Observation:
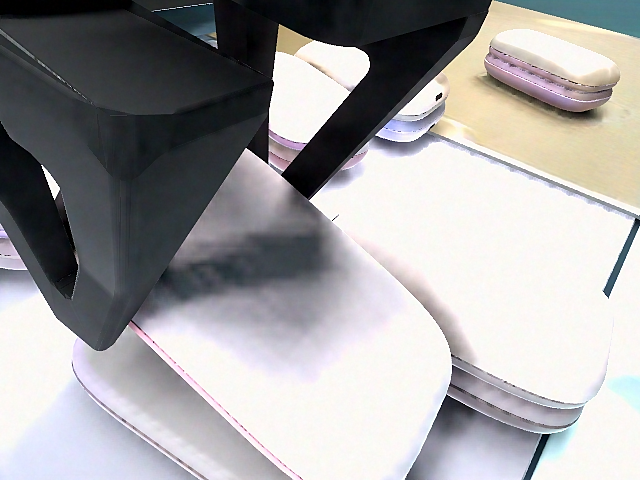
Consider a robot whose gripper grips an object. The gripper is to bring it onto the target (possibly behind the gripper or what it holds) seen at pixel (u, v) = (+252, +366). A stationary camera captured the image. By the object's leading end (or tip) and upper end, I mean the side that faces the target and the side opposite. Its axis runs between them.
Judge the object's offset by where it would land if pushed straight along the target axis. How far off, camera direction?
1.0 mm too close to the camera.

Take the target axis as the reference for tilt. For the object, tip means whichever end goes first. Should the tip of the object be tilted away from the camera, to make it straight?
No

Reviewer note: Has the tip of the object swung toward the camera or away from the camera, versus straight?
The tip has swung 11° away from the camera.

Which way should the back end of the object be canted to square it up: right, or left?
It should be canted left.

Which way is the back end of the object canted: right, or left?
It's canted right.

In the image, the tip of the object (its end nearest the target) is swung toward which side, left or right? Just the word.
left
